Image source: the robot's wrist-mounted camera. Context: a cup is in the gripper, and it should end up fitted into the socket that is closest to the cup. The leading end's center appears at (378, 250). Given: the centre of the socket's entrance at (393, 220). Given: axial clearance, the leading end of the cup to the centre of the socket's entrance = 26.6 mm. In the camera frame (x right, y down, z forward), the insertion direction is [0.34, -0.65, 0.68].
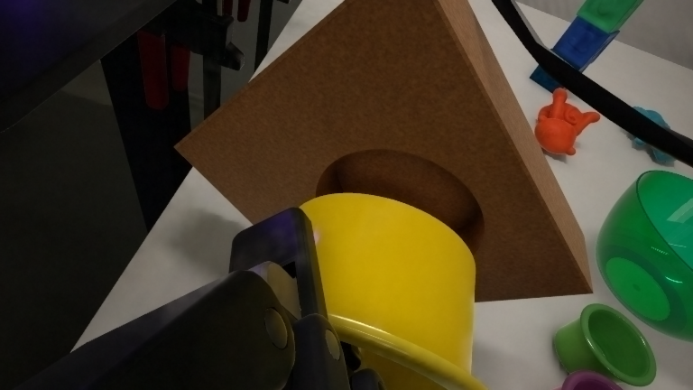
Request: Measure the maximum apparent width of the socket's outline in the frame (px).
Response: 174
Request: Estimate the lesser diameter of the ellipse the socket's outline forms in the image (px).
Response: 117
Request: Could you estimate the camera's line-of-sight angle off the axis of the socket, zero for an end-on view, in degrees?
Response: 48
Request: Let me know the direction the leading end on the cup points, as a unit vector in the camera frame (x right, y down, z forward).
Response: [0.30, -0.74, 0.60]
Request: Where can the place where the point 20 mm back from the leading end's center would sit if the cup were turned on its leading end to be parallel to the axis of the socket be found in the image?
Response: (362, 294)
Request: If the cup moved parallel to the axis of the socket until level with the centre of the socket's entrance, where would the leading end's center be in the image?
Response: (395, 203)
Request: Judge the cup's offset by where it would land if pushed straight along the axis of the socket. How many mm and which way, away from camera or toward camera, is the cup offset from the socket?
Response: 10.6 mm toward the camera.
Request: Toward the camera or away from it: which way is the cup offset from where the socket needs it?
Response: Toward
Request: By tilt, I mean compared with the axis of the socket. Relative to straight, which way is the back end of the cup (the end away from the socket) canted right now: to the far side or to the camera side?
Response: Far side
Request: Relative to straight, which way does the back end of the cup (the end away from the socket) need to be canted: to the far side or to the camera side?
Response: Camera side
